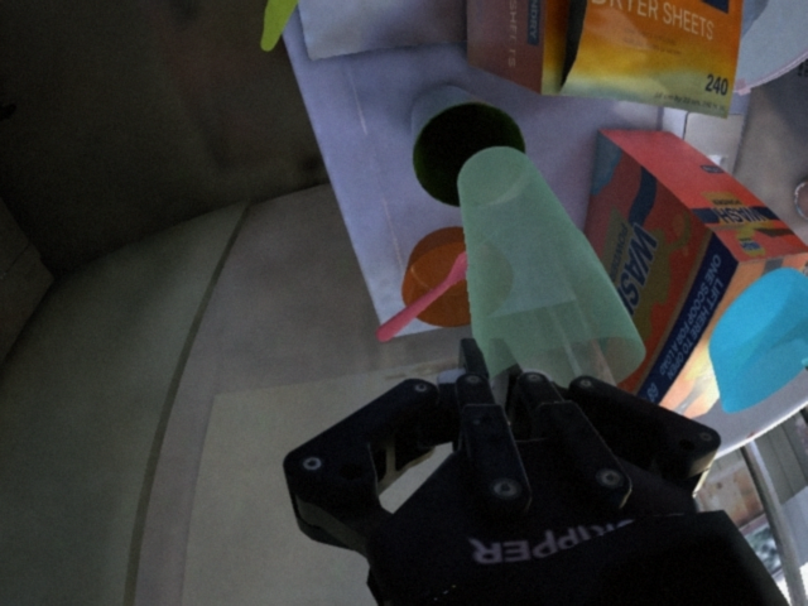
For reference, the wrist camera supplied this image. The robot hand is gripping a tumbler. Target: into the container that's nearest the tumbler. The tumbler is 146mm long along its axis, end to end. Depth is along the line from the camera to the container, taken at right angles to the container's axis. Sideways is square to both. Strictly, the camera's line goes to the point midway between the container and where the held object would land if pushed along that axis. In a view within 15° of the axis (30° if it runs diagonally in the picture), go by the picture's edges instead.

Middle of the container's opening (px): x=470, y=157
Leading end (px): x=495, y=178
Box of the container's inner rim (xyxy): [415, 104, 524, 205]
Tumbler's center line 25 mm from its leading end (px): x=505, y=201
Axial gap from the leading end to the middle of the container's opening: 8.1 mm
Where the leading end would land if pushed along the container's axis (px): x=492, y=173
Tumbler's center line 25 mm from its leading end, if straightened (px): x=506, y=195
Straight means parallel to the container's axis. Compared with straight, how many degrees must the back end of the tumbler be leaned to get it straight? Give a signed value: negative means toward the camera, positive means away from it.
-8°
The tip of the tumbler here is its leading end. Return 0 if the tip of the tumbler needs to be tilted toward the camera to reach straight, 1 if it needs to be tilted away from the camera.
1
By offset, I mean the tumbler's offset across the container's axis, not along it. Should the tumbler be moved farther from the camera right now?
No
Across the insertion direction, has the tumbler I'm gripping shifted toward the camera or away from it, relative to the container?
It has shifted away from the camera.
